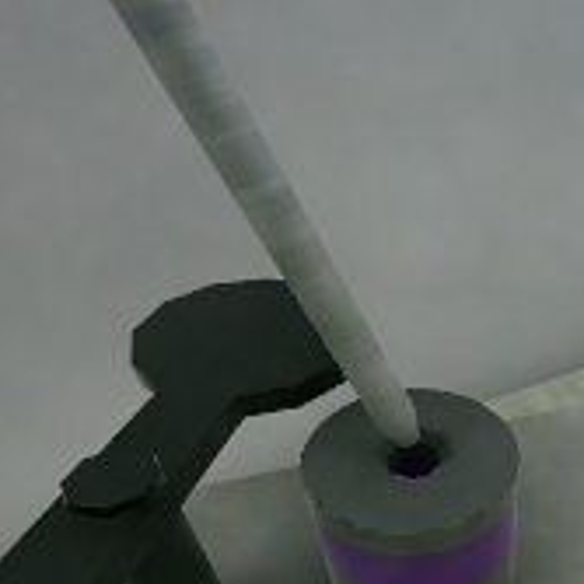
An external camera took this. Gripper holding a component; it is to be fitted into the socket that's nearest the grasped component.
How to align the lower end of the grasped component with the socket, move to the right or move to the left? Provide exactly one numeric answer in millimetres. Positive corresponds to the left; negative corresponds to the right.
-0.2
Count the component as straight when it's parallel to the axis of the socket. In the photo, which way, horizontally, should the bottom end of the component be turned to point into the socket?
Left
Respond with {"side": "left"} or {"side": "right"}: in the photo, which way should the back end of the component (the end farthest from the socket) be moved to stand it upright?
{"side": "right"}
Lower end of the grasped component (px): (410, 441)
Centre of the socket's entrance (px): (413, 451)
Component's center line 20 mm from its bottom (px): (327, 302)
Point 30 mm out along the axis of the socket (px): (388, 219)
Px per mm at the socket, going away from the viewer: 5.2
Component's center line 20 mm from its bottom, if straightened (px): (394, 296)
